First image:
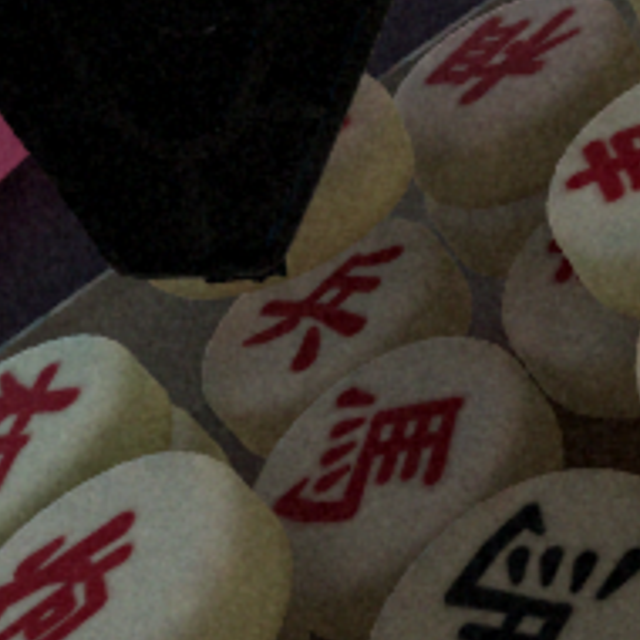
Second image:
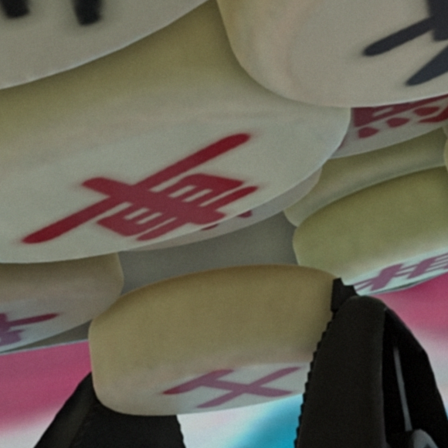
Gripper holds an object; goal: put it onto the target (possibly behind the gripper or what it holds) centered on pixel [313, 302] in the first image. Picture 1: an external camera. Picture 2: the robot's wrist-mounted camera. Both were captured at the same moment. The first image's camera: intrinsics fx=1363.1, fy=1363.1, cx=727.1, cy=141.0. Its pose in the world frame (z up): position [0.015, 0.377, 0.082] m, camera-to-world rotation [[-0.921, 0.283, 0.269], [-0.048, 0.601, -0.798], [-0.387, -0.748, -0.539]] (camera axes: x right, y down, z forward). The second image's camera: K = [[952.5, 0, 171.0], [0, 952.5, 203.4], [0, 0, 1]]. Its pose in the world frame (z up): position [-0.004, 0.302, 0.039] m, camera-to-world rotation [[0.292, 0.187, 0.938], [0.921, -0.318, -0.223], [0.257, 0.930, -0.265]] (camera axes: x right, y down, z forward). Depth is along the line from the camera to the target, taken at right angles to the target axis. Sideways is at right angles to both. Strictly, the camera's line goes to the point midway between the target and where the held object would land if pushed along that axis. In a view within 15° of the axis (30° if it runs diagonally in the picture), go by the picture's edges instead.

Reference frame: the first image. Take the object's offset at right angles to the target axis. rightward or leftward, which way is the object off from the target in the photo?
rightward

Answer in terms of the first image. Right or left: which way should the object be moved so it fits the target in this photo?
left

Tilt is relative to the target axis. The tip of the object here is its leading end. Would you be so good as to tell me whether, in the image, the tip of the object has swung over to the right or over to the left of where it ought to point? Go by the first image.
It has swung 8.8° over to the left.
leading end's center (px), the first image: (286, 216)
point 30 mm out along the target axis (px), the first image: (120, 64)
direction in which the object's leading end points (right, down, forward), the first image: [0.26, 0.83, 0.50]
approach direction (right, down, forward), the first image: [0.39, 0.75, 0.54]
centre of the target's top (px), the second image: (207, 214)
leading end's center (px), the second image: (216, 301)
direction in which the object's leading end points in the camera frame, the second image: [-0.14, -0.92, 0.36]
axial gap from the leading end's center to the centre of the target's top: 10 mm
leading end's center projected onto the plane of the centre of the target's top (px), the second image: (191, 212)
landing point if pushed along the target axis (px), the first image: (342, 288)
